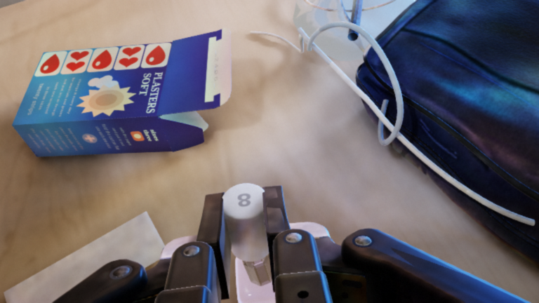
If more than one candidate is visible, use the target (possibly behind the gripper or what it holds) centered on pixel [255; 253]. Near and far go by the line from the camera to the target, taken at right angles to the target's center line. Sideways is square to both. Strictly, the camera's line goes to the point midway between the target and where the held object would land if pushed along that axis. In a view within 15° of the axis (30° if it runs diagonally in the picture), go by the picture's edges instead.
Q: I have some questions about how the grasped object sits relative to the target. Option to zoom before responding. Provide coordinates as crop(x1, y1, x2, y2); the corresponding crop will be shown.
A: crop(190, 170, 300, 280)
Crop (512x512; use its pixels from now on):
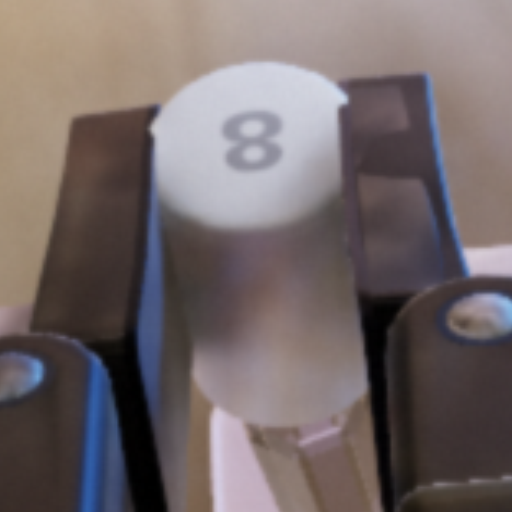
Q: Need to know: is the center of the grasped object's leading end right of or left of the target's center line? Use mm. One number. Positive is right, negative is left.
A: 0.4
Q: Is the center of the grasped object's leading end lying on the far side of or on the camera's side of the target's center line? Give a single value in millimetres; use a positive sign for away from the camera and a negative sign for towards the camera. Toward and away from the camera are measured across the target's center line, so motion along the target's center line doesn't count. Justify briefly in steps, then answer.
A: Leading end at (288, 339), target at (303, 390)
Gap along the axis ≈ 15.8 mm
Pushed straight on, it lands at (312, 404)
Its miss has a component of 16.5 px towards the camera
Scale that way ≈ 10.01 px/mm
Offset = 16.5 / 10.01 = 1.6 mm
Final answer: -1.6
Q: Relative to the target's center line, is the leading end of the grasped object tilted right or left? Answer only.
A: left
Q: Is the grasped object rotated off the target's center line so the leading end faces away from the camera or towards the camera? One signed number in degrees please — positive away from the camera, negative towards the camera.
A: -10
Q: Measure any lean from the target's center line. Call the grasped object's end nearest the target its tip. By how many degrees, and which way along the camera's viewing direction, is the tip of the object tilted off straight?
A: 10° toward the camera
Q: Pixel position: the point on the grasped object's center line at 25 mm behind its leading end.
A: (256, 161)
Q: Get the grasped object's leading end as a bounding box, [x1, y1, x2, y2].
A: [187, 256, 389, 428]
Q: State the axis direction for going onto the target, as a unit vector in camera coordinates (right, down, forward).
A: [0.11, 0.56, 0.82]
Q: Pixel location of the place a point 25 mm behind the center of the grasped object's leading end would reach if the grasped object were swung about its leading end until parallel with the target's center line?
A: (242, 213)
